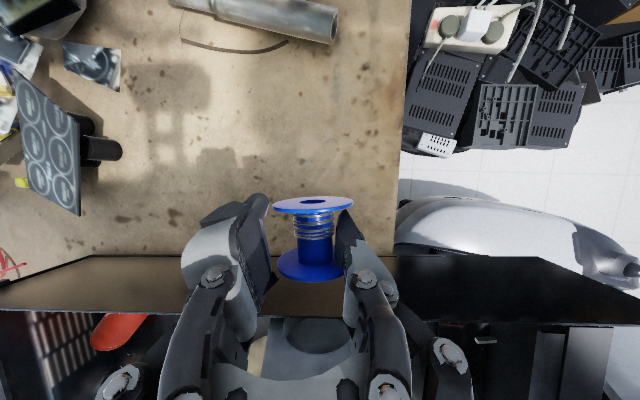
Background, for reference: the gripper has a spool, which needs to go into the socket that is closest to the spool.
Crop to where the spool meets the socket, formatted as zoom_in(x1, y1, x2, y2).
zoom_in(200, 70, 530, 400)
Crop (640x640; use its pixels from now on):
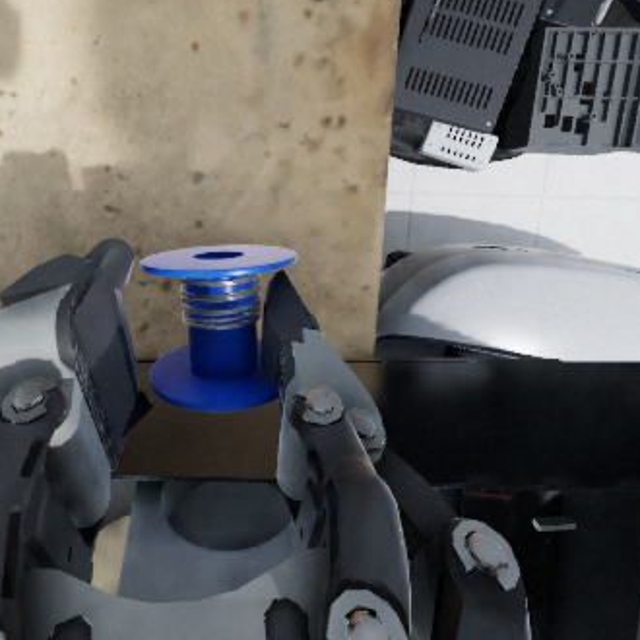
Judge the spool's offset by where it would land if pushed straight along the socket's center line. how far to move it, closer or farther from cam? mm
farther, 9 mm
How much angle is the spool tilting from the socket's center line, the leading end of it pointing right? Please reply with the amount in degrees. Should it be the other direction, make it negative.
0
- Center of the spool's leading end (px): (224, 370)
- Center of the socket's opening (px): (230, 486)
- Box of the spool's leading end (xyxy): [149, 341, 299, 413]
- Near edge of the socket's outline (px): (233, 551)
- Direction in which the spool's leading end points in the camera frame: [0.05, 0.99, 0.15]
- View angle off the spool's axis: 64°
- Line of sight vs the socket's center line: 50°
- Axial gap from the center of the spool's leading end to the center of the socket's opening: 49 mm
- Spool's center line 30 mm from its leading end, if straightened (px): (220, 279)
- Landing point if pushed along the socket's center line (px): (231, 507)
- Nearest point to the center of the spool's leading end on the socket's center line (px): (224, 358)
